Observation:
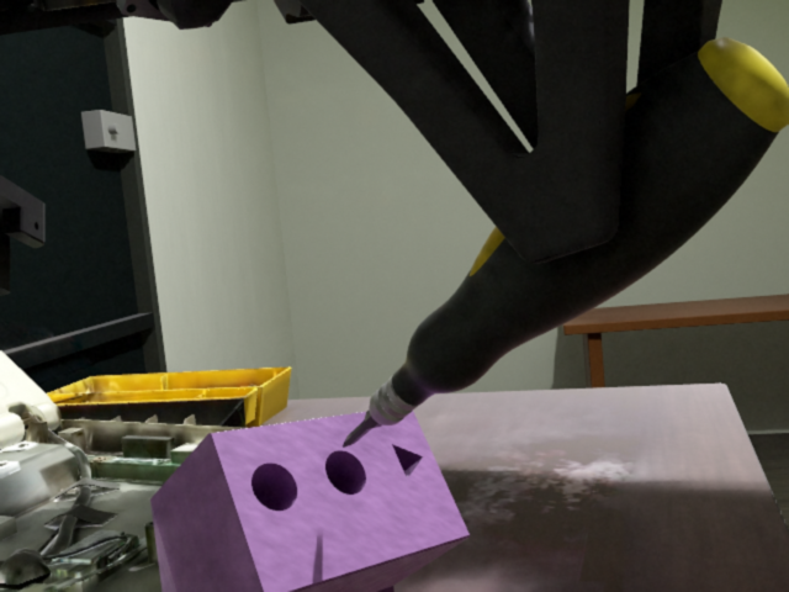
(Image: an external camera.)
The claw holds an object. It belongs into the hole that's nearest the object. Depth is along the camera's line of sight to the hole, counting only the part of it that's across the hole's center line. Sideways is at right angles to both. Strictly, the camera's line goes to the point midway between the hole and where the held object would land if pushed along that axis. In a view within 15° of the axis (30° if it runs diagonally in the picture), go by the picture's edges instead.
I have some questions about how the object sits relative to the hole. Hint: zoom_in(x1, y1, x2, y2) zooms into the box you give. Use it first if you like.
zoom_in(240, 300, 440, 500)
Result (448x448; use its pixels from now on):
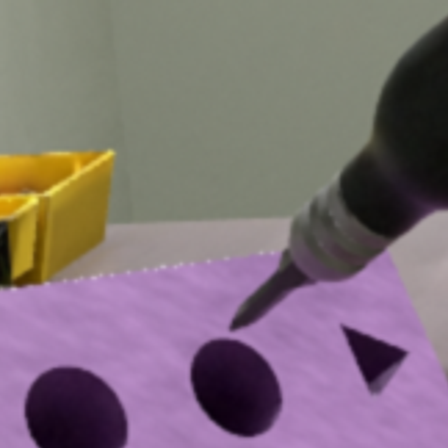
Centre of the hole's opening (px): (236, 386)
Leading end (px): (231, 328)
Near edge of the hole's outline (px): (205, 414)
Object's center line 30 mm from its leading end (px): (411, 167)
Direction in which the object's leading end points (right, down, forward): [-0.55, 0.57, 0.61]
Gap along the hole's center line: 8.5 mm
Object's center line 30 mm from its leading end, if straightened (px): (412, 168)
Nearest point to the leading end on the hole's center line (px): (282, 348)
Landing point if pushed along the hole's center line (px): (186, 368)
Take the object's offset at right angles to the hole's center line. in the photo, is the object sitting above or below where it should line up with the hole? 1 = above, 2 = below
1
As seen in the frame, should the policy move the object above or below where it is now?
Below
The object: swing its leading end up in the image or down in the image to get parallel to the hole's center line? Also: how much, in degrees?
0°
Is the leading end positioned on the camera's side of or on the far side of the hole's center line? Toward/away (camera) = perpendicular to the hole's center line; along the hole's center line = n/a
Camera's side
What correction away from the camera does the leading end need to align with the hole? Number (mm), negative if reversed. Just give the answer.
3.5
